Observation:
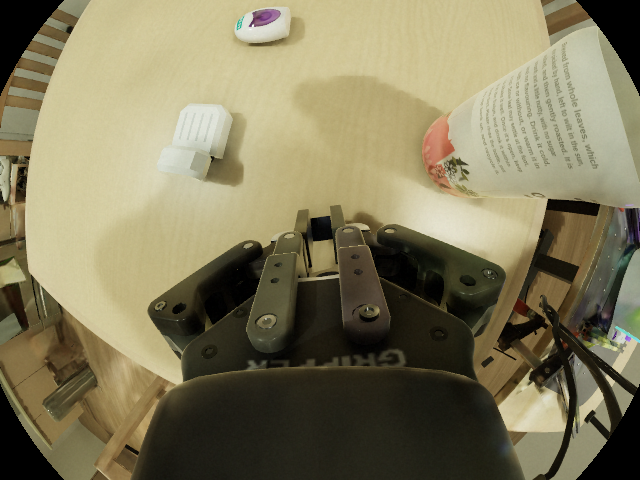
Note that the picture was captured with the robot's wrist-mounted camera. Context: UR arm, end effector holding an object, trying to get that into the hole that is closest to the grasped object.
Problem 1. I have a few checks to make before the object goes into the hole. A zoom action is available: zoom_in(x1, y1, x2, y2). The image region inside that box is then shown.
zoom_in(270, 180, 390, 300)
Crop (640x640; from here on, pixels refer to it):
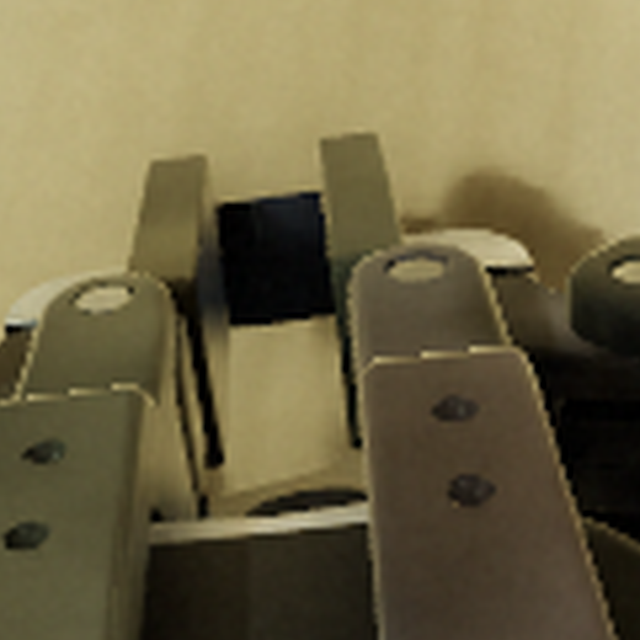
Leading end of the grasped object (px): [288, 318]
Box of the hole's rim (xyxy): [243, 487, 382, 534]
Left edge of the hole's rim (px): [243, 519]
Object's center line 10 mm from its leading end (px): [277, 236]
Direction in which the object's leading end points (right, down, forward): [0.14, 0.99, 0.05]
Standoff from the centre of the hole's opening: 22.0 mm
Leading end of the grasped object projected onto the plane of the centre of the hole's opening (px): [312, 492]
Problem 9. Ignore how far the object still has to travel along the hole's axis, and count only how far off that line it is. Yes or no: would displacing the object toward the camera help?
Yes
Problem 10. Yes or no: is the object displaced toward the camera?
No
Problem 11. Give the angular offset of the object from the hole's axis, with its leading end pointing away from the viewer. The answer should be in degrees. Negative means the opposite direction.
-6
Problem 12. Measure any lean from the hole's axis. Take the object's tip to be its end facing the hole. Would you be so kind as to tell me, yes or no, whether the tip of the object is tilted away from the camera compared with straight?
No
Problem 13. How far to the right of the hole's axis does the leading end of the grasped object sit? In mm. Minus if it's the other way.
0.3
